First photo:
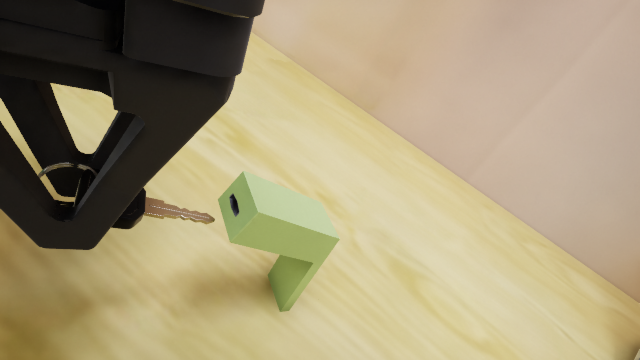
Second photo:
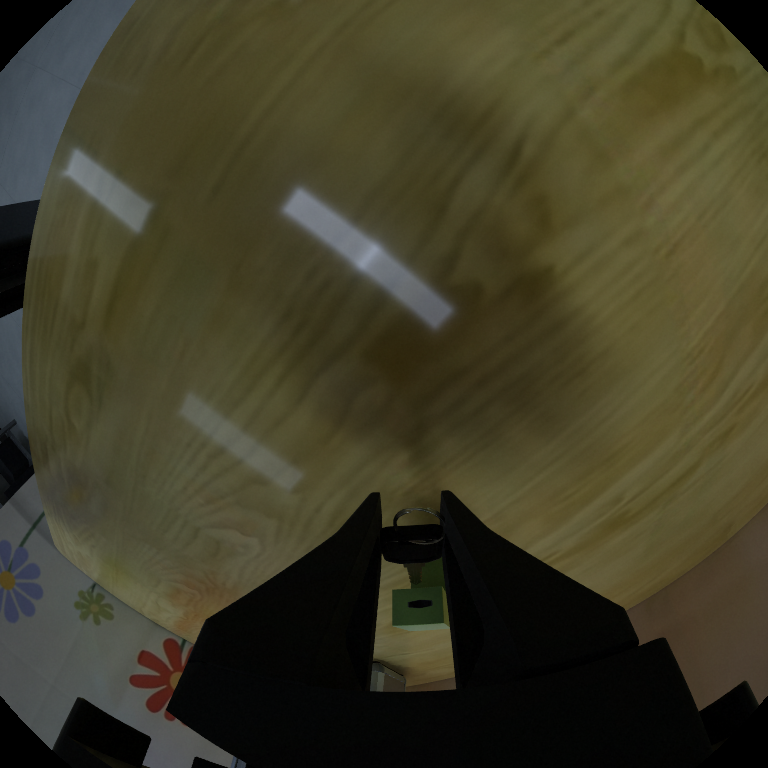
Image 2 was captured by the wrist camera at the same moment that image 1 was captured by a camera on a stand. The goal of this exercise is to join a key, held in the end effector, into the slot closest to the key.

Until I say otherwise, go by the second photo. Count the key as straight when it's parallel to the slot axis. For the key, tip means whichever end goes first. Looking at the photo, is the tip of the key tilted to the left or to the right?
To the left.
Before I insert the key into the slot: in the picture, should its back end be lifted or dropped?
Dropped
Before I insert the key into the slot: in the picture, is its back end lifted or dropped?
Lifted
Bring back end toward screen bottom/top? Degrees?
Toward screen bottom, 11°
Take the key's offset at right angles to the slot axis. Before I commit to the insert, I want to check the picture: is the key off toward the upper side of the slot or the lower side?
It's off toward the upper side in the picture.
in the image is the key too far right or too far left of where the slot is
too far left
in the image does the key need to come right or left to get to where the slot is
right
